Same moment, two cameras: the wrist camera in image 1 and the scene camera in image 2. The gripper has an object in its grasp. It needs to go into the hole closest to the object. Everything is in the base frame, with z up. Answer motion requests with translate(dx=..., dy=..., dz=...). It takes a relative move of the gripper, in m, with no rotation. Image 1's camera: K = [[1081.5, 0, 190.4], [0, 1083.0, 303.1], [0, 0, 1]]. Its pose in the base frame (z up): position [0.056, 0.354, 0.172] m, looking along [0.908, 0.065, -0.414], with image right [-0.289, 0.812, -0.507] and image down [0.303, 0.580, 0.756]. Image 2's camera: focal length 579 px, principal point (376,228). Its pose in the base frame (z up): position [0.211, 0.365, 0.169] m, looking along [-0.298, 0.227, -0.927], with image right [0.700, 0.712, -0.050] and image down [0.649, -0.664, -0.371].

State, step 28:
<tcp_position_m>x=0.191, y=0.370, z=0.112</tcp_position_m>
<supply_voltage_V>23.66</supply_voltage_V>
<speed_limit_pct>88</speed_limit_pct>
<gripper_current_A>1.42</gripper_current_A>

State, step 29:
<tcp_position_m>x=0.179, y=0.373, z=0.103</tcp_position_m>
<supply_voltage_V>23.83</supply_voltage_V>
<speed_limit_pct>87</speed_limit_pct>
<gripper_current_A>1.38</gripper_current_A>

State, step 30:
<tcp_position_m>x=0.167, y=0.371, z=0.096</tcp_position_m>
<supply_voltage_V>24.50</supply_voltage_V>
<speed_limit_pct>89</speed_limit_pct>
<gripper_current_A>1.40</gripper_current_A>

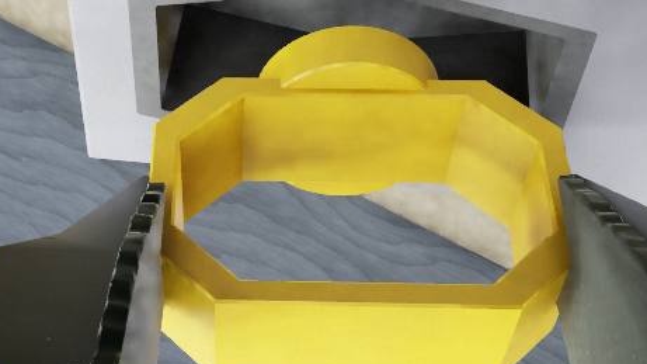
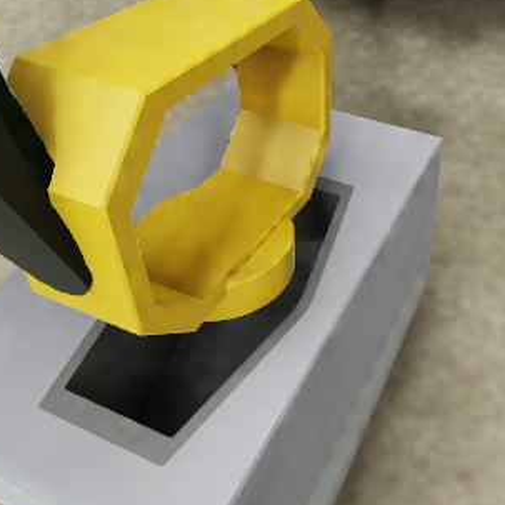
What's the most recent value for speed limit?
89%
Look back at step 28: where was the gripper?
x=0.191, y=0.370, z=0.112
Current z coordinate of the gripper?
0.096
